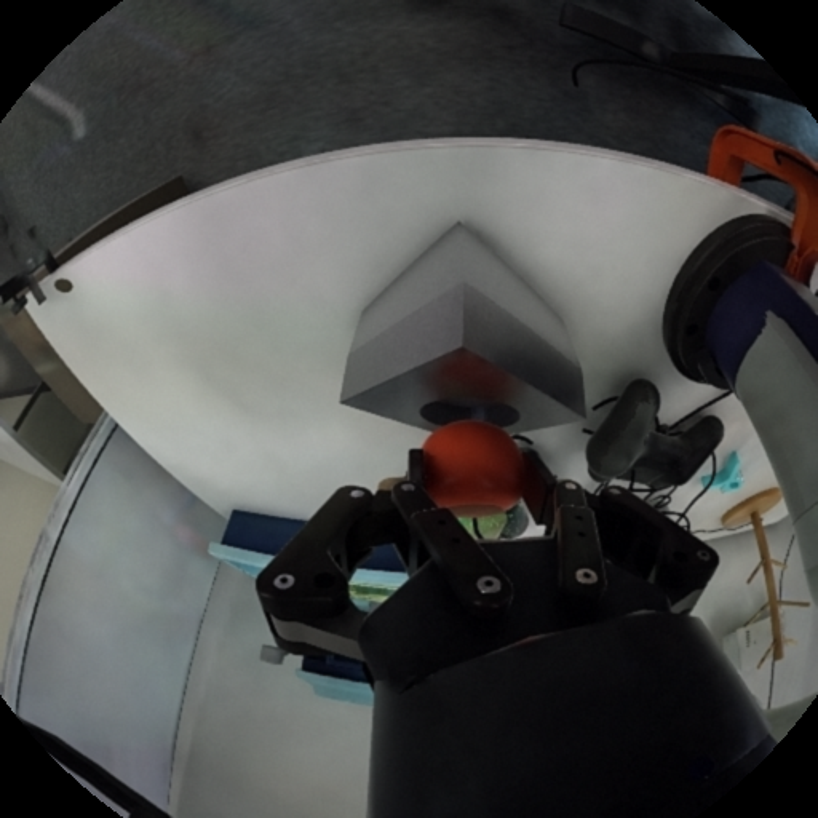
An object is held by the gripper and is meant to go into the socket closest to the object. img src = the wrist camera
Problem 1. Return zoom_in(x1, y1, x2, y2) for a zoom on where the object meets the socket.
zoom_in(380, 360, 550, 530)
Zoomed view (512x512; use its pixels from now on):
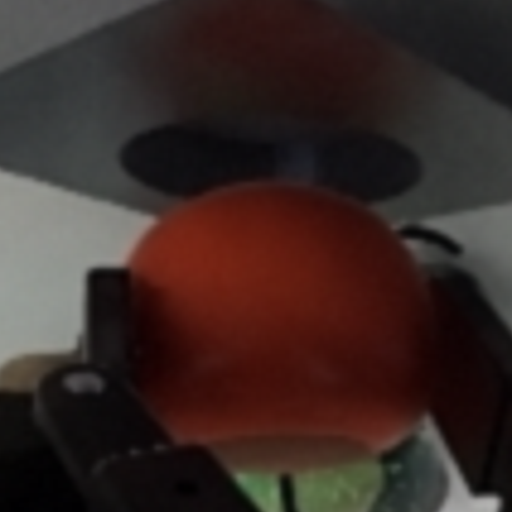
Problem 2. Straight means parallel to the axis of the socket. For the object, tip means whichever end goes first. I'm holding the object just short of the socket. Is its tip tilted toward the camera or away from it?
Away from the camera.
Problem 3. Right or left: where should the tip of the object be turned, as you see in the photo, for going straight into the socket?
right
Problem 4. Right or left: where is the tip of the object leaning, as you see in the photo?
left
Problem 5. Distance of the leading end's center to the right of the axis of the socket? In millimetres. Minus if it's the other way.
-0.7
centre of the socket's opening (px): [271, 170]
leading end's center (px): [264, 219]
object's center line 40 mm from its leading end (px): [273, 434]
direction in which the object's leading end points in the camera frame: [0.03, -0.86, 0.50]
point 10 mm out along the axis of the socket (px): [268, 222]
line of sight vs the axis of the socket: 72°
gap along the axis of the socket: 9.5 mm
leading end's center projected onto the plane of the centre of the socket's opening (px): [267, 169]
